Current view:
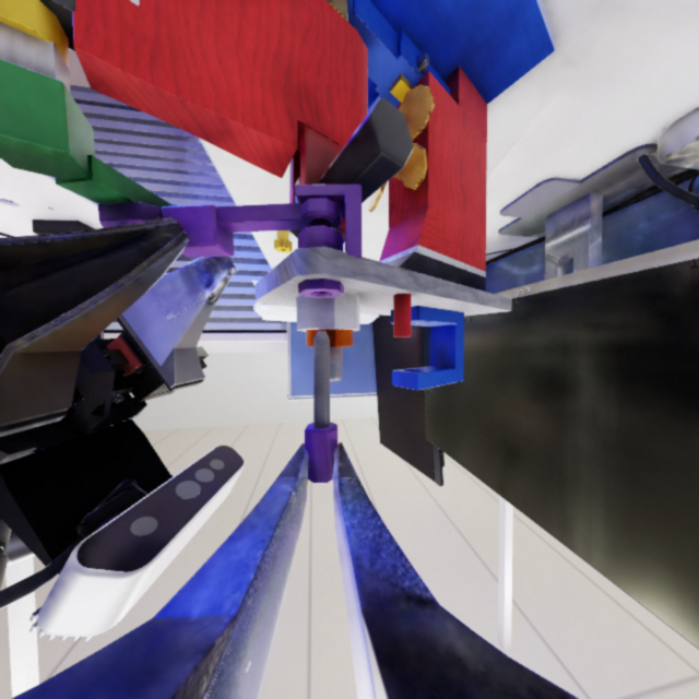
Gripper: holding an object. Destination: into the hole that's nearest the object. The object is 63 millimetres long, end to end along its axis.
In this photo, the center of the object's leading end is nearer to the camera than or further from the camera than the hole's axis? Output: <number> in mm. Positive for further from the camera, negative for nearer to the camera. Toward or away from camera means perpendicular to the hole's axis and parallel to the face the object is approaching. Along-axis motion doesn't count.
+2.1

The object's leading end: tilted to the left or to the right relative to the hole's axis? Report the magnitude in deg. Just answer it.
Right, 1 degree

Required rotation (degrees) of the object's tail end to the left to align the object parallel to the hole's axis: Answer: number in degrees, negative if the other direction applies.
-1

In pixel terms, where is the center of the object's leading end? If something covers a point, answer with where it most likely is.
(321, 331)

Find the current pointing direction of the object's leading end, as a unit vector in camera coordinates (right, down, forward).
[0.00, -1.00, 0.00]

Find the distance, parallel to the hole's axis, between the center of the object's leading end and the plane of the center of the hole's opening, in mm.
15.9 mm

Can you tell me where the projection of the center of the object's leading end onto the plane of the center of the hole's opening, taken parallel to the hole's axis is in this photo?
(321, 295)

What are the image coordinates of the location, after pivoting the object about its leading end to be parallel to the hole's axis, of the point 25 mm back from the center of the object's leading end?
(322, 388)

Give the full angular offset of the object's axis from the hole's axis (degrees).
2 degrees
